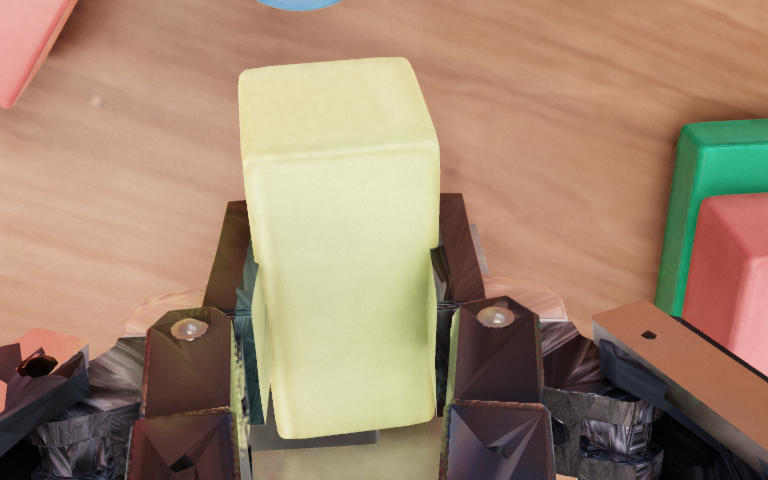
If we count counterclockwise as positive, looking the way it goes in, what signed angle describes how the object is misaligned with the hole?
5°

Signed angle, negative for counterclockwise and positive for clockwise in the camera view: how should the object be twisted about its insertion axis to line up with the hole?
5°

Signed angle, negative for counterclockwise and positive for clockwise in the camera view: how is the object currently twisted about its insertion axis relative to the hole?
-5°

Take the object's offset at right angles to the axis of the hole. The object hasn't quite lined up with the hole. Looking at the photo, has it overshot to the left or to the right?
It has overshot to the right.

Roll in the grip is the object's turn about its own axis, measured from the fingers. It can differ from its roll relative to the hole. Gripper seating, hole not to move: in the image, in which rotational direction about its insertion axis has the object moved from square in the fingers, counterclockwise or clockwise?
Counterclockwise

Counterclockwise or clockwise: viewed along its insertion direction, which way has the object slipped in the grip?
It has slipped counterclockwise in the grip.

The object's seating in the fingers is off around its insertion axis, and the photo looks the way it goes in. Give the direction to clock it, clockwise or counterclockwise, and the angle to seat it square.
clockwise, 6°

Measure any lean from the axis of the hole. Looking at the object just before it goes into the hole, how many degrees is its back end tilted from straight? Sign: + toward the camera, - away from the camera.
+7°

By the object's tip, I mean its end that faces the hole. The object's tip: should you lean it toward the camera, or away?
toward

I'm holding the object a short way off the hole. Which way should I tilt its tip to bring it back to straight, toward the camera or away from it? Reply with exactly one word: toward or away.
toward
